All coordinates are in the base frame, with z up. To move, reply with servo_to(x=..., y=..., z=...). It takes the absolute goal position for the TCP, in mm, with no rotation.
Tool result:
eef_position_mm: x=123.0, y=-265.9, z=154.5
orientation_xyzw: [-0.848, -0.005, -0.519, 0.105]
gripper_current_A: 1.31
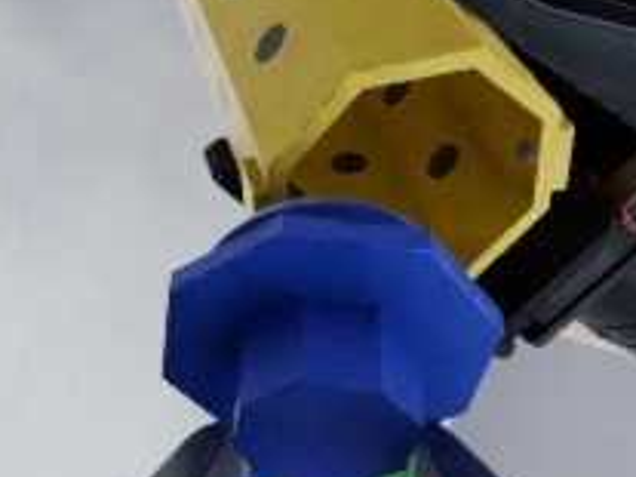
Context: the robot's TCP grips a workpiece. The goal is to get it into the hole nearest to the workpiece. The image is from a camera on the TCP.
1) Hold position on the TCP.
servo_to(x=123.0, y=-265.9, z=154.5)
